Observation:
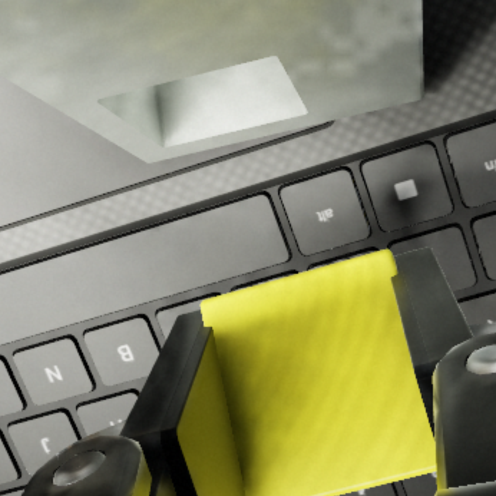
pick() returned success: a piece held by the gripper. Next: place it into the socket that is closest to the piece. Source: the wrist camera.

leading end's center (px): (310, 285)
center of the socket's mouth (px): (212, 107)
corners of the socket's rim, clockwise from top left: (94, 100), (276, 55), (308, 113), (163, 148)
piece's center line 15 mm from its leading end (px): (334, 380)
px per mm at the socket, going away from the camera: 1.9
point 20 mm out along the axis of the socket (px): (230, 217)
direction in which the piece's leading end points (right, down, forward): [-0.23, -0.90, 0.36]
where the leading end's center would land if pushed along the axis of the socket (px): (274, 96)
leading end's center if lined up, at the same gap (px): (243, 298)
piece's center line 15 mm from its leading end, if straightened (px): (328, 381)

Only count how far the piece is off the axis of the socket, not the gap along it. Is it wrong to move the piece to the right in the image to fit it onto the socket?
Yes

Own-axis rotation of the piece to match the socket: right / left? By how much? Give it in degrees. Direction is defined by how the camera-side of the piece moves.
0.2° right

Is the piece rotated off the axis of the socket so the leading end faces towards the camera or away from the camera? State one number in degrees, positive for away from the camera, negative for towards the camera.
3.7

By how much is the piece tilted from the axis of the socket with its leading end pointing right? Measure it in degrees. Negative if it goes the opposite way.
-3.1

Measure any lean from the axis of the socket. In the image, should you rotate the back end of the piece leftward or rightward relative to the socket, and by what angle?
Leftward, 3.1°

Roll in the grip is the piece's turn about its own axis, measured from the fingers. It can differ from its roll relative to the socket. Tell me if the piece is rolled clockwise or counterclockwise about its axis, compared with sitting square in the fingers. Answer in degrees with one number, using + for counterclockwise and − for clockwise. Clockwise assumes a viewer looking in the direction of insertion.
1.5

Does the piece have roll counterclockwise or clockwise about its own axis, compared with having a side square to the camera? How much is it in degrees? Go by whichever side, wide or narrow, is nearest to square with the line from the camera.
7.9° counterclockwise
